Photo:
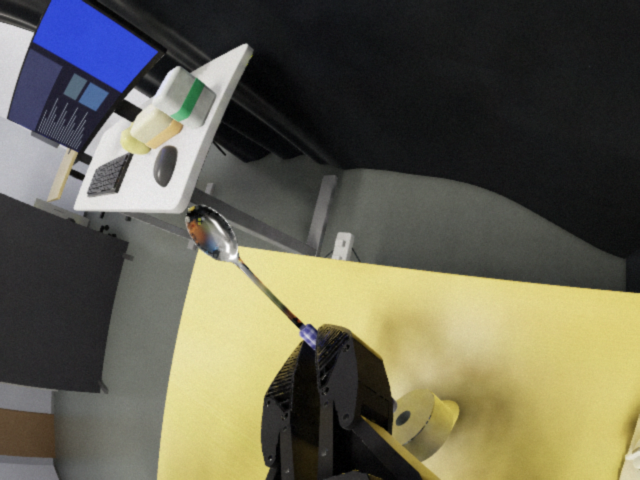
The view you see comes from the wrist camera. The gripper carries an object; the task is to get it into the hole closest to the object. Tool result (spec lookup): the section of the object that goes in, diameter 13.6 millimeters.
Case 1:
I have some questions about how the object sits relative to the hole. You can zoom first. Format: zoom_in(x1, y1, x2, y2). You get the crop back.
zoom_in(350, 380, 450, 480)
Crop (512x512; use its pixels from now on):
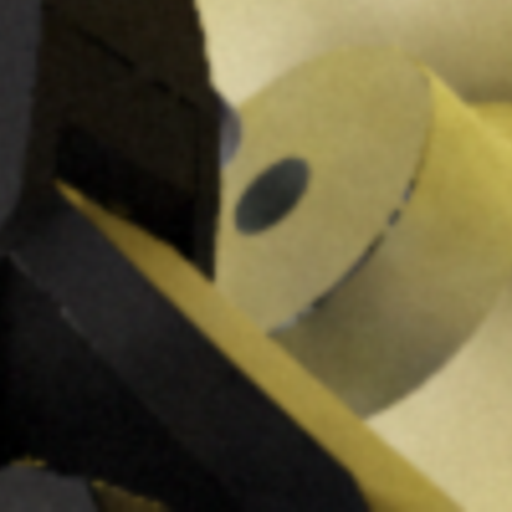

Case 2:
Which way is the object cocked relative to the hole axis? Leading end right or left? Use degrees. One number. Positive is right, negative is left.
0.1

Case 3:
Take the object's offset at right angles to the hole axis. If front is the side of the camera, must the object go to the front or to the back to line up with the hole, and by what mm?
To the front, 6.0 mm.

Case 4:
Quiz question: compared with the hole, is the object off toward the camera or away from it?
Away from it

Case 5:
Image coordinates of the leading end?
(222, 155)

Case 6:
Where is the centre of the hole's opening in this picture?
(271, 195)

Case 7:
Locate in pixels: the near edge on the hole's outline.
(291, 211)

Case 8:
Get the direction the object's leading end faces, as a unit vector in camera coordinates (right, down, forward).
[0.68, 0.73, 0.09]

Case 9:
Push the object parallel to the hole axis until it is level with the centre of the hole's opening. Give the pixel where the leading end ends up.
(255, 183)
